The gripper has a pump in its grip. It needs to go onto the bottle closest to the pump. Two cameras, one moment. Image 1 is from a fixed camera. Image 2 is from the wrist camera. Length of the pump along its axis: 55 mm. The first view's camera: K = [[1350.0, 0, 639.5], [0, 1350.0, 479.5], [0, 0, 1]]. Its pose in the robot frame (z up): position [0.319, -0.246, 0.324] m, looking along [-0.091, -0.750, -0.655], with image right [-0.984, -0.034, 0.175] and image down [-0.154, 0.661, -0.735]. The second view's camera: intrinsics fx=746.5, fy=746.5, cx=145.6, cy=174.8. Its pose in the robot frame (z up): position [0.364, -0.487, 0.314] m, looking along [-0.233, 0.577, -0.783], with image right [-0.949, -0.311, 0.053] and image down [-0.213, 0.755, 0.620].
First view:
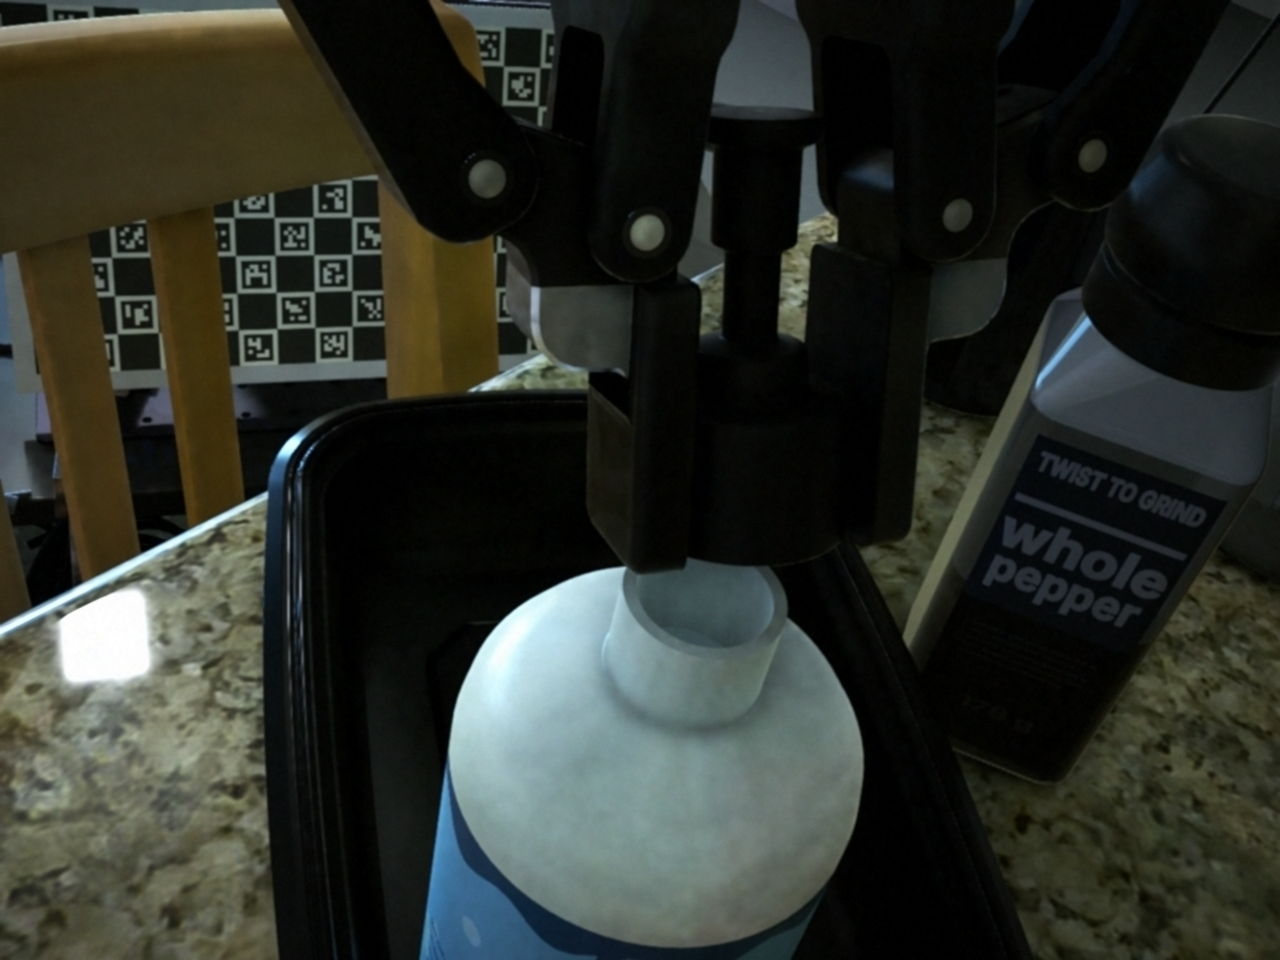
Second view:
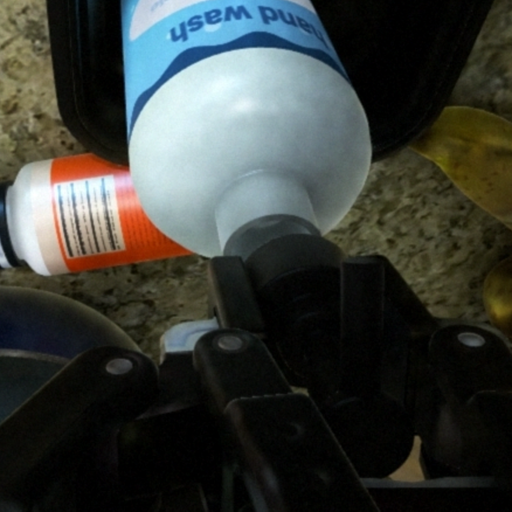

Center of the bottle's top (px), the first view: [705, 593]
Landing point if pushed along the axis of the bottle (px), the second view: [284, 250]
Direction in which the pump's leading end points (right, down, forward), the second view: [0.00, -0.28, 0.96]
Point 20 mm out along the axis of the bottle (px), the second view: [290, 316]
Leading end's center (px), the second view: [296, 289]
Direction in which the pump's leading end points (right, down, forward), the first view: [-0.01, 0.93, 0.37]
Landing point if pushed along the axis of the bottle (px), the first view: [722, 589]
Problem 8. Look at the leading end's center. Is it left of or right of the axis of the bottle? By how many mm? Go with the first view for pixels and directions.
Right, 2 mm
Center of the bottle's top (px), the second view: [273, 251]
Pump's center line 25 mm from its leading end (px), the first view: [750, 349]
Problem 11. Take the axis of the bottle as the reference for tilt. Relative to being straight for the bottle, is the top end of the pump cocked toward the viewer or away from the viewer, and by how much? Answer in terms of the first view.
Away from the viewer, 18°
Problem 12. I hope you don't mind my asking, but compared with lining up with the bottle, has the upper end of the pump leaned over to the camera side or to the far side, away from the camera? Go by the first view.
Far side
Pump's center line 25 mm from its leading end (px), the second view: [320, 345]
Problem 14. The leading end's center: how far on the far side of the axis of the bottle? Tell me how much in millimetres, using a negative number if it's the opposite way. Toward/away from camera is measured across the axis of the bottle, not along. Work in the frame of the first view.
+2
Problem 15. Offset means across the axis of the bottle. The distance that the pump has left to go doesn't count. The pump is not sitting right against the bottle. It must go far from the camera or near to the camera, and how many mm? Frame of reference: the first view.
Near to the camera, by 2 mm.
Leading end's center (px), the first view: [742, 525]
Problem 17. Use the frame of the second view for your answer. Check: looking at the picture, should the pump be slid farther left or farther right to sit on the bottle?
Farther left
